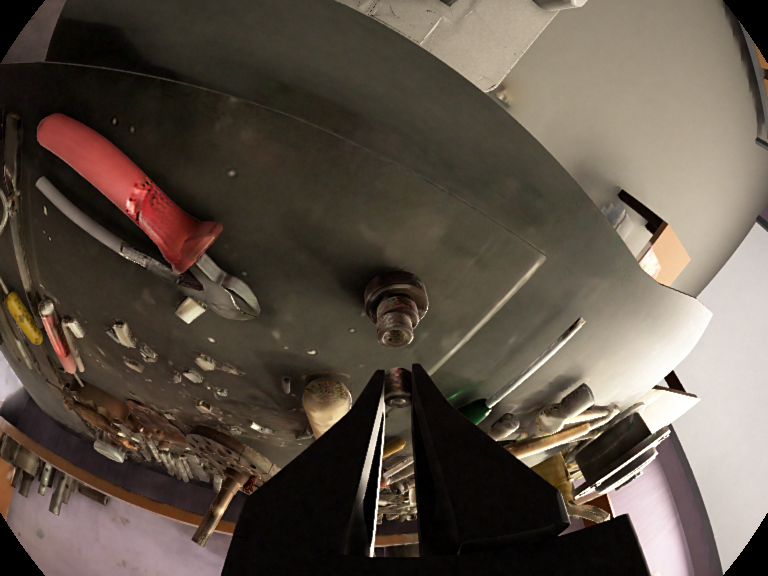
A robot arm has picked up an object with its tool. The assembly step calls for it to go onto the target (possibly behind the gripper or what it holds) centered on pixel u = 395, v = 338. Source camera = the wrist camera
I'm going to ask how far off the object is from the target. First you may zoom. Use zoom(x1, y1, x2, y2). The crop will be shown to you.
zoom(310, 310, 430, 430)
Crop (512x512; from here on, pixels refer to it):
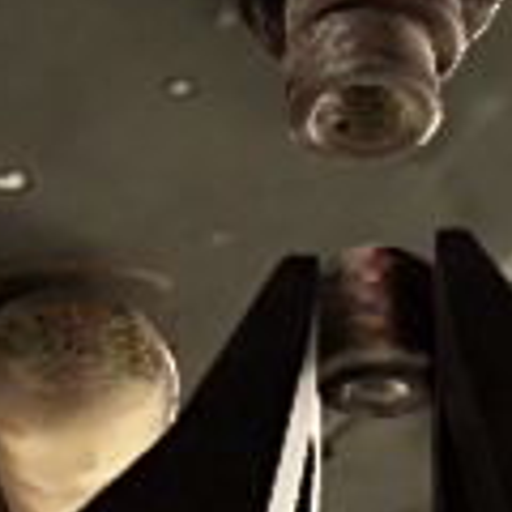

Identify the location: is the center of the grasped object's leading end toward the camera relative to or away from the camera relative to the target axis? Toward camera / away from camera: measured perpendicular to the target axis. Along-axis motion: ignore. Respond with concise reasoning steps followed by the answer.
Leading end at (376, 275), target at (364, 121)
Gap along the axis ≈ 19.9 mm
Pushed straight on, it lands at (356, 110)
Its miss has a component of 12.1 px toward the camera
Scale that way ≈ 6.39 px/mm
Offset = 12.1 / 6.39 = 1.9 mm
=> toward

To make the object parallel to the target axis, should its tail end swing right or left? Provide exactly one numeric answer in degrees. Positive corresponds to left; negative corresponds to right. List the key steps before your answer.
Leading end at (376, 275)
10 mm back along its center line: (377, 371)
If it were straight, that would be at (387, 369)
The difference has a component of 10.7 px left
At about 11.65 px/mm, that's 10.7 / 11.65 = 0.9 mm
Its tail end leans asin(0.9 / 10) = 5° that way, so its leading end points right
=> -5

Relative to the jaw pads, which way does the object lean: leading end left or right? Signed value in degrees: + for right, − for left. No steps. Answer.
0

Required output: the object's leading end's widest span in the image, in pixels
125 px

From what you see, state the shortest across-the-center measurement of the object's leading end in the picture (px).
67 px

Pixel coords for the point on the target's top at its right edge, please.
(443, 111)

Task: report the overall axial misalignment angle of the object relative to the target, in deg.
5°
